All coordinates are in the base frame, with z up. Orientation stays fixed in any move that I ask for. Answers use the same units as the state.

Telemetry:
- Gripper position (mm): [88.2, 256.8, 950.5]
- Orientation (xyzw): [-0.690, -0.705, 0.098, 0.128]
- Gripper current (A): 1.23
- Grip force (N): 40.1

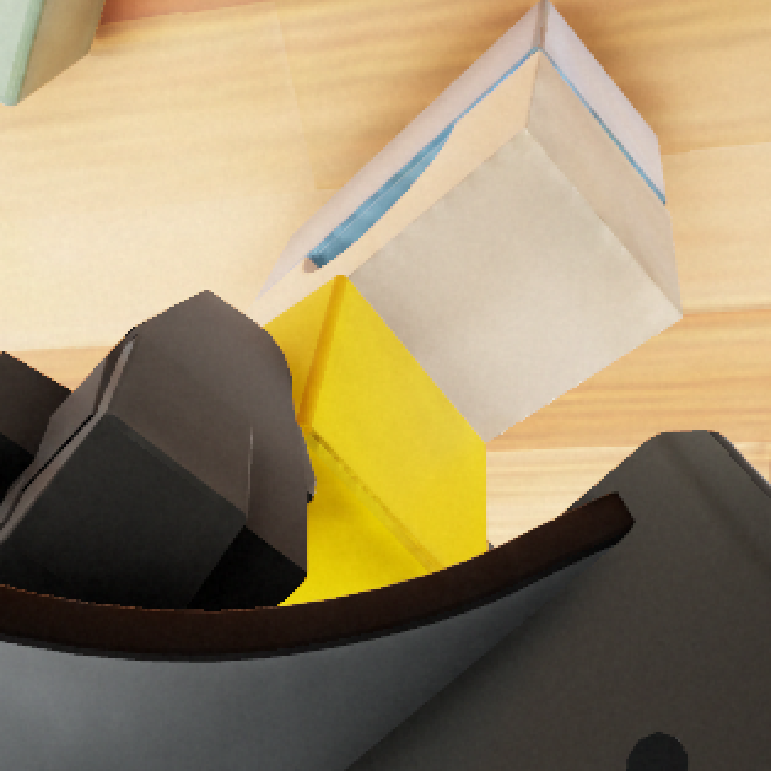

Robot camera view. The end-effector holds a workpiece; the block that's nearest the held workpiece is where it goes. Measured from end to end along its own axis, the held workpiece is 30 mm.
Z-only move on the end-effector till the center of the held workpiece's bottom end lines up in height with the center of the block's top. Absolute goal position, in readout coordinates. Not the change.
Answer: [88.2, 256.8, 938.4]
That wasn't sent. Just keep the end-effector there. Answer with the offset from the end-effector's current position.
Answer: [0.0, 0.0, 0.0]
